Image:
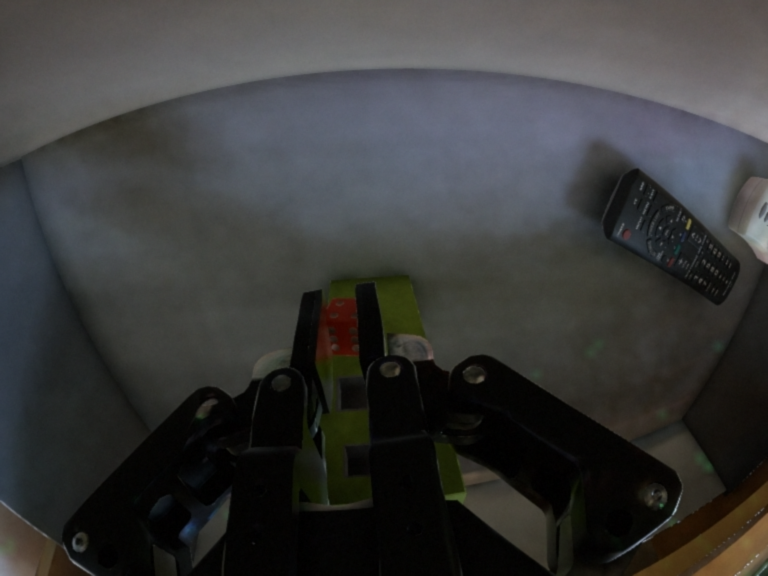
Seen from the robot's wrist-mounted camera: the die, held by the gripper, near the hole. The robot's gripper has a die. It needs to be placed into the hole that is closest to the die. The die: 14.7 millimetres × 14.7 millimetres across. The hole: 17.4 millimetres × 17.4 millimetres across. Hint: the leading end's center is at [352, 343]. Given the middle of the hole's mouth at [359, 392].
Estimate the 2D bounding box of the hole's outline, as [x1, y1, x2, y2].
[338, 375, 382, 409]
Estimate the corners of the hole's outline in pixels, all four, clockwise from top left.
[338, 378], [379, 375], [382, 406], [338, 409]
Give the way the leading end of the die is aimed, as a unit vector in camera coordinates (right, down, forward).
[0.10, 0.86, 0.50]
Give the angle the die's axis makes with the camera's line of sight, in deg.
52 deg
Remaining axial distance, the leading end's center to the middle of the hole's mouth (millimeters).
27 mm
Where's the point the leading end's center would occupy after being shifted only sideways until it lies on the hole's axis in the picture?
[353, 342]
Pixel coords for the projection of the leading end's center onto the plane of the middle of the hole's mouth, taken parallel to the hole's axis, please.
[358, 392]
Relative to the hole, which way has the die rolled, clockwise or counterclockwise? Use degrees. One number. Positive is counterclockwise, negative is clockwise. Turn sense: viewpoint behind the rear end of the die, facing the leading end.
-14
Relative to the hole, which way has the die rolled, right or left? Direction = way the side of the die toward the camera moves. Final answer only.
Left
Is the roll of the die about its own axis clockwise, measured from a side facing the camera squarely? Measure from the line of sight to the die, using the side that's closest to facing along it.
Yes
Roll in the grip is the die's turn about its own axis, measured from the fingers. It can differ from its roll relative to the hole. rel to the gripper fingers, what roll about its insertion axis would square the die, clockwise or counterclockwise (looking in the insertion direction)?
counterclockwise
